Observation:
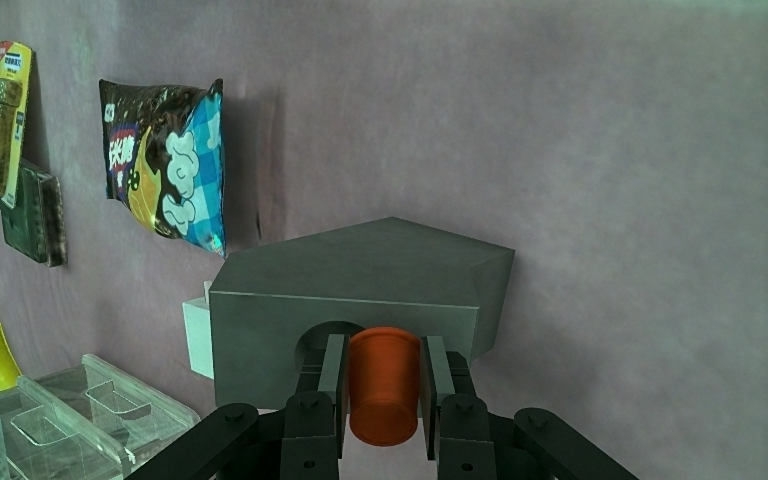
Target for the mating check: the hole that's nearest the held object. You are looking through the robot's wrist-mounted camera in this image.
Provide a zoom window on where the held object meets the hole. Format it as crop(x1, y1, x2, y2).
crop(170, 130, 520, 480)
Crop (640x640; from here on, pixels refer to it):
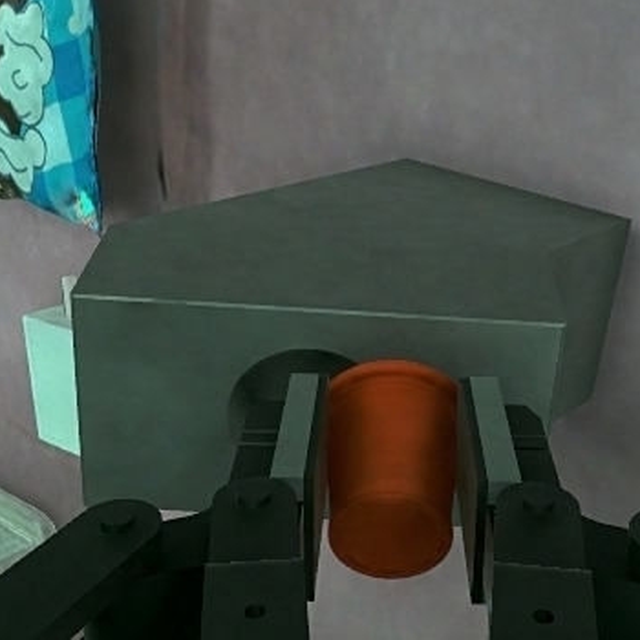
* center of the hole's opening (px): (308, 419)
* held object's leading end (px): (392, 419)
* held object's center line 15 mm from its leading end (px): (391, 478)
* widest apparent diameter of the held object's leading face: 161 px
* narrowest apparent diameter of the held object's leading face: 117 px
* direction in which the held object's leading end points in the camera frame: [0.01, -0.54, 0.84]
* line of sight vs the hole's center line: 35.9°
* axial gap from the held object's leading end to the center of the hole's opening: 7 mm
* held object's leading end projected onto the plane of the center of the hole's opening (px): (392, 398)
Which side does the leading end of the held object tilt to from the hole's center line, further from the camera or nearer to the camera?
nearer
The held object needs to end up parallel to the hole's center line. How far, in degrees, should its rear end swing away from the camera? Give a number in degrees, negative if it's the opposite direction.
-8.6
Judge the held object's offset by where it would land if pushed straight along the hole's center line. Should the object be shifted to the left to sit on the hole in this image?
Yes
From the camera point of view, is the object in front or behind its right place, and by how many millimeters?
In front, 6 mm
